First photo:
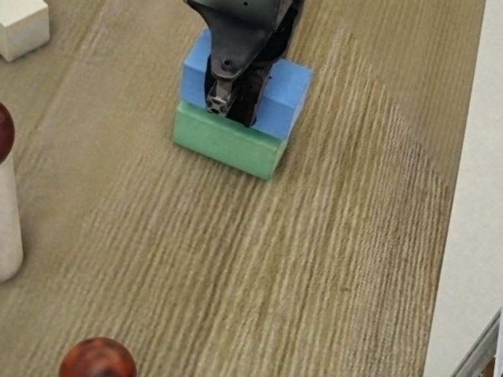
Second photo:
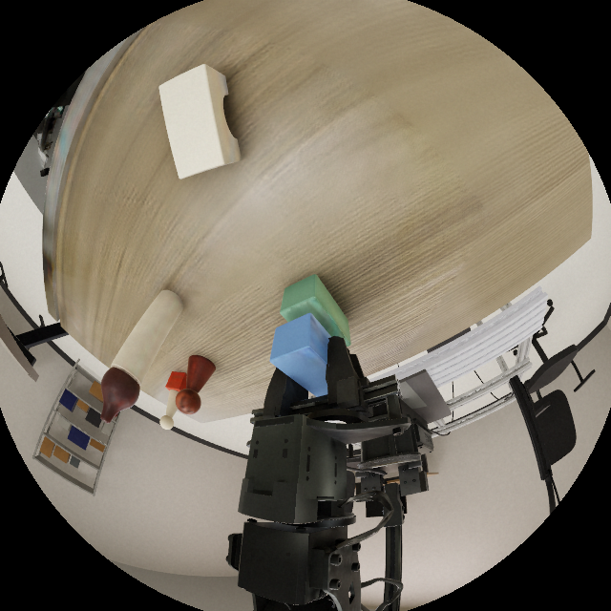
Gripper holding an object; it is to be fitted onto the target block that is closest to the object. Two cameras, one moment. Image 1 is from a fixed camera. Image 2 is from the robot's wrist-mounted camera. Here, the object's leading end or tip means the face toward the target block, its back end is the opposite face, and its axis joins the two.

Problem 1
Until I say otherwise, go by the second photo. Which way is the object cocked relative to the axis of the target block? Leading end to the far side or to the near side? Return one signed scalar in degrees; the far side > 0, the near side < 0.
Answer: 0
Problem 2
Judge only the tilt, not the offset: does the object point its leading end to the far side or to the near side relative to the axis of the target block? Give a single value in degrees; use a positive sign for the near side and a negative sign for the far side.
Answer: 0
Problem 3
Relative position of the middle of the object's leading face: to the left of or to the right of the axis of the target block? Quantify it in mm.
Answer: Left, 1 mm
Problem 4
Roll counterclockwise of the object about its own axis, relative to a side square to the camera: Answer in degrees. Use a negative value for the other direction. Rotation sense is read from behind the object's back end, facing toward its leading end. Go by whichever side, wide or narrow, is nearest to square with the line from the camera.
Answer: 32
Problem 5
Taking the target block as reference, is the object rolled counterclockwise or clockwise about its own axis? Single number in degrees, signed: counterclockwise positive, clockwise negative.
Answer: -1
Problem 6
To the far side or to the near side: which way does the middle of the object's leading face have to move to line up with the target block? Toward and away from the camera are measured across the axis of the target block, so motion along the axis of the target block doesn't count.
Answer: Near side
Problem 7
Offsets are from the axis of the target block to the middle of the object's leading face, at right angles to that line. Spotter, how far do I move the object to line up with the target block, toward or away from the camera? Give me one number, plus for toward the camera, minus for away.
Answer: +4 mm
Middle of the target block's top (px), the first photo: [235, 109]
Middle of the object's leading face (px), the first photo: [241, 102]
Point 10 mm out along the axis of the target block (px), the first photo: [238, 97]
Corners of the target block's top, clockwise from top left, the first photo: [195, 72], [295, 110], [277, 148], [175, 109]
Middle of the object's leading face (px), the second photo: [316, 345]
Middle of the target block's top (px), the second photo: [317, 330]
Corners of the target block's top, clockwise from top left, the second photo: [277, 313], [312, 295], [352, 345], [321, 356]
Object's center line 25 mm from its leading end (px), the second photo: [316, 375]
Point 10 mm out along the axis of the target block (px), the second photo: [317, 340]
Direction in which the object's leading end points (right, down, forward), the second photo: [0.04, -0.65, 0.76]
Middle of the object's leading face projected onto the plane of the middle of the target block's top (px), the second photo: [316, 334]
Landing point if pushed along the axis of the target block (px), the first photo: [239, 115]
